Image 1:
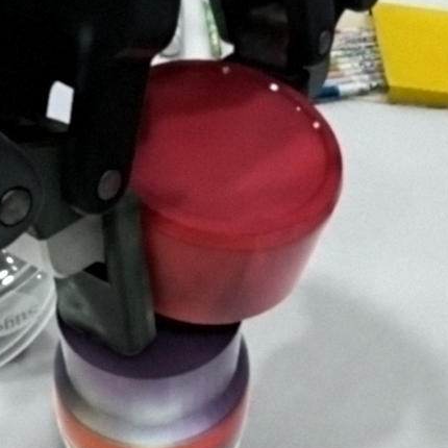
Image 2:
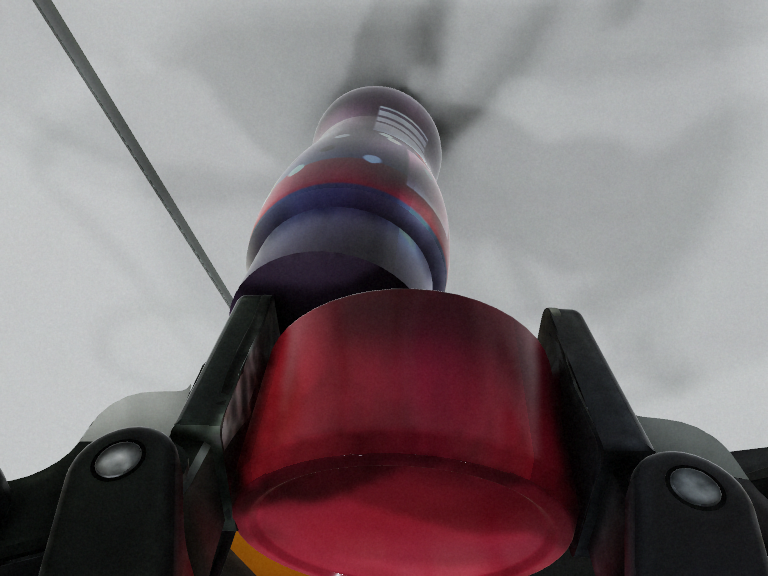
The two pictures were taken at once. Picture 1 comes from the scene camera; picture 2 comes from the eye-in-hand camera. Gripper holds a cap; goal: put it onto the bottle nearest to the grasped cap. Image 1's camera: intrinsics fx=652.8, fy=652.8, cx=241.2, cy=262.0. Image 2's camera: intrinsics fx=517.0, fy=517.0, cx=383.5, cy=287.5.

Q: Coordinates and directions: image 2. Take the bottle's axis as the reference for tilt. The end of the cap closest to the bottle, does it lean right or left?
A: It leans left.

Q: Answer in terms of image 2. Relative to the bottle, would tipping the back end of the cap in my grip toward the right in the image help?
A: No

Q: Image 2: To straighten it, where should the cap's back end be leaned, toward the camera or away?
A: It should be leaned toward the camera.

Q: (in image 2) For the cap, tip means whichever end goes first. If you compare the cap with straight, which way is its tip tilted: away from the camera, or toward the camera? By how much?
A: Toward the camera, 8 degrees
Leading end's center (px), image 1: (201,227)
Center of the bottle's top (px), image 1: (151,300)
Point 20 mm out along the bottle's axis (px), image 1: (149,235)
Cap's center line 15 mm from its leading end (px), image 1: (212,180)
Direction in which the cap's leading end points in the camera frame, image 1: [-0.20, 0.62, 0.76]
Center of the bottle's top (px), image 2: (329,338)
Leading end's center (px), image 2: (406,386)
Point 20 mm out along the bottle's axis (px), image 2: (309,414)
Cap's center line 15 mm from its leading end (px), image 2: (401,461)
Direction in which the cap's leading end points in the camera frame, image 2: [0.08, -0.69, 0.72]
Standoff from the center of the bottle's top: 11 mm
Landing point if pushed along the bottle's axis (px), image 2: (408,346)
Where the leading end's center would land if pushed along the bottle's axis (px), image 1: (199,261)
